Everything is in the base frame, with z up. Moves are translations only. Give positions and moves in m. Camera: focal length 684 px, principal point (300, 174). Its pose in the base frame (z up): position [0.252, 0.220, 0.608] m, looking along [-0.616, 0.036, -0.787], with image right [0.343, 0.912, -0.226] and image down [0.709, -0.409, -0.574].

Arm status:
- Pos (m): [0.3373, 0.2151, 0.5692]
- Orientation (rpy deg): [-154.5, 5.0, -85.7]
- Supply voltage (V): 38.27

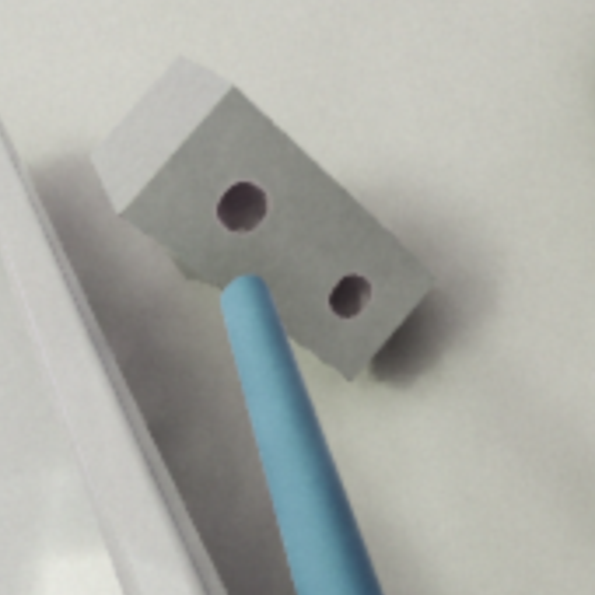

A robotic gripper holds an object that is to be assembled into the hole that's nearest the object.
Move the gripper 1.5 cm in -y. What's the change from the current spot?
[0.0000, -0.0150, 0.0000]
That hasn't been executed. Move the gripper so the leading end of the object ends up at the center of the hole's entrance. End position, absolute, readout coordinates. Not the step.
[0.3202, 0.2196, 0.5670]
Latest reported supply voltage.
38.27 V
